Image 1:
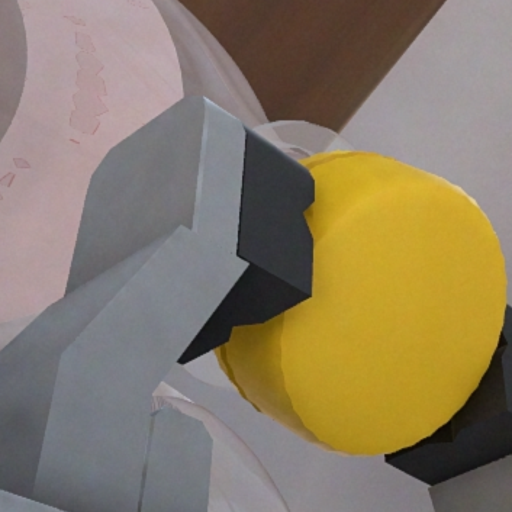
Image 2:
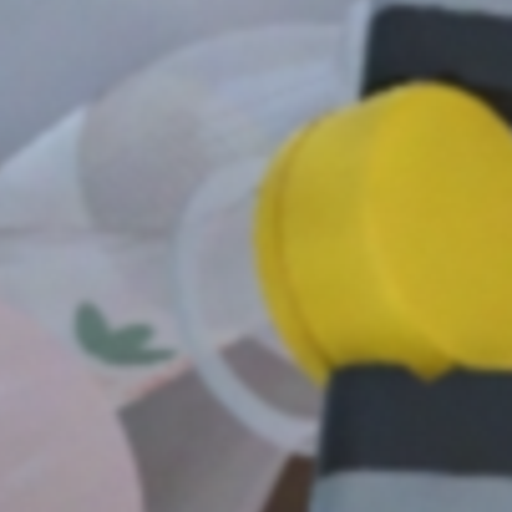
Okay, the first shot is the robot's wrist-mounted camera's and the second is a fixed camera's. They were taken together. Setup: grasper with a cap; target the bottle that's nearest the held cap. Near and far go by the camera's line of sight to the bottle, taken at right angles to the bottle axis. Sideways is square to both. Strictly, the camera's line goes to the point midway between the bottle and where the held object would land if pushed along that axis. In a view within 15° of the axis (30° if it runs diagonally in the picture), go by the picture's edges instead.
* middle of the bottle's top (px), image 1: (281, 260)
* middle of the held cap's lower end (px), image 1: (329, 283)
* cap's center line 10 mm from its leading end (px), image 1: (380, 308)
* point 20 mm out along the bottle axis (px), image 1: (399, 316)
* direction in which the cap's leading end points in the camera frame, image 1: [-0.61, -0.15, 0.78]
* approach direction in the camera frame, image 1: [-0.72, -0.21, 0.67]
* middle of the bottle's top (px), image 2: (309, 294)
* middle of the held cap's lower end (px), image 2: (368, 260)
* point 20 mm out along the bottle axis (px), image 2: (449, 213)
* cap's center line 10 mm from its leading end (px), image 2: (442, 234)
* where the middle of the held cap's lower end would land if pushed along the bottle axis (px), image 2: (309, 295)
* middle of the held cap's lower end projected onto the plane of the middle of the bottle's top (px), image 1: (281, 260)

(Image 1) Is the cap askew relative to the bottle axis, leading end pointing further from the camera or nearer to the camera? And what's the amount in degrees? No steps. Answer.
further, 10°

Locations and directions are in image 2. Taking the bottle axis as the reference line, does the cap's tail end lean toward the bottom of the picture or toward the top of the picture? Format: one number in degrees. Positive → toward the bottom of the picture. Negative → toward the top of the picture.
8
